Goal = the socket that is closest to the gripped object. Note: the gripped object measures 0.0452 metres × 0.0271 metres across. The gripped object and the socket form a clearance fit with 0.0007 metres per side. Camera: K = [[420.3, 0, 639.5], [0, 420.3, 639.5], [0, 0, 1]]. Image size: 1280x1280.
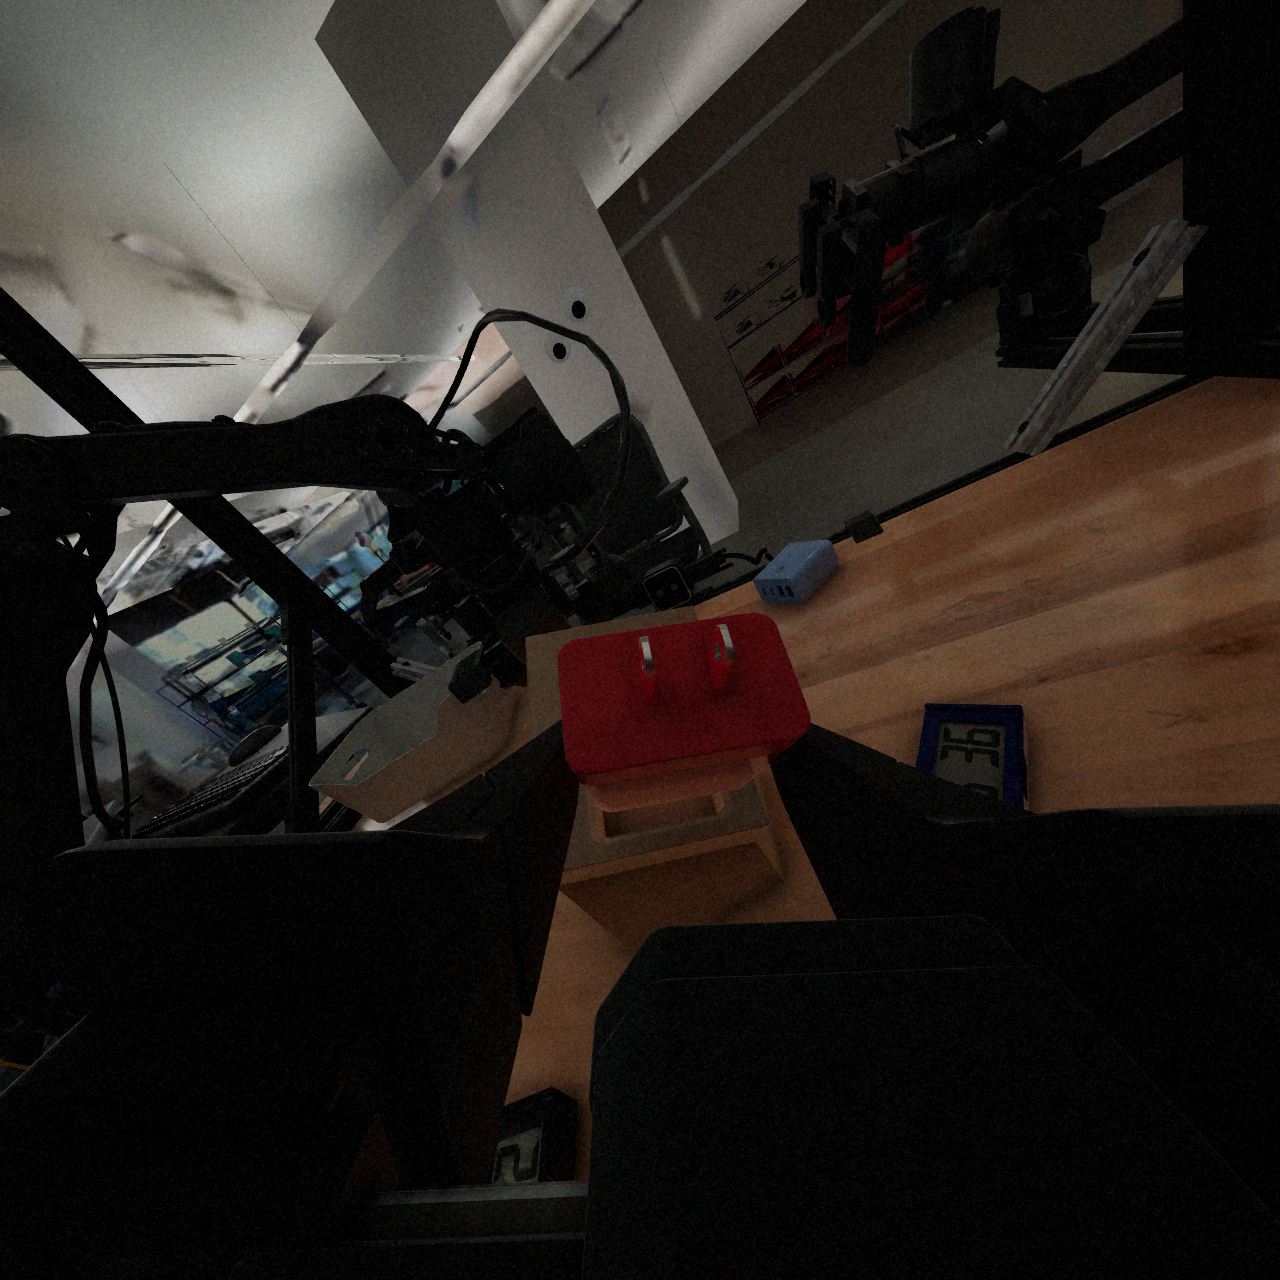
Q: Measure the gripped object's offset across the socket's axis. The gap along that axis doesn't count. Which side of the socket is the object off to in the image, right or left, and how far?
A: Right, 4.2 mm

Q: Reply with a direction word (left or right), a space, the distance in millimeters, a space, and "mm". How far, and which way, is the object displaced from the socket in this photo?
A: right 4.2 mm

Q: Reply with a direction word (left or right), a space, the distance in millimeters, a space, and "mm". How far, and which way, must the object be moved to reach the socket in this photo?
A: left 4.2 mm

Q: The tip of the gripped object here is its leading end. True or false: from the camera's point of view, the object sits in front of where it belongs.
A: True

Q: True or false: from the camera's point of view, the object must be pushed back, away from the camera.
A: True

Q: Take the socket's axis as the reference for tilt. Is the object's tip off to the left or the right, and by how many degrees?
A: The left, 2.7°

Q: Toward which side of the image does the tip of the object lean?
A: Left

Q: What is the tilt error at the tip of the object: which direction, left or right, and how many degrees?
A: Left, 2.7°

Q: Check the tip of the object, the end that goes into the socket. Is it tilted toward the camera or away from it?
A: Away from it

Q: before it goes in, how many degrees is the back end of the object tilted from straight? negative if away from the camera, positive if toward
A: +6.6°

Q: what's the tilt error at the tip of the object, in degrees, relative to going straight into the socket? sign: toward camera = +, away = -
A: -6.6°
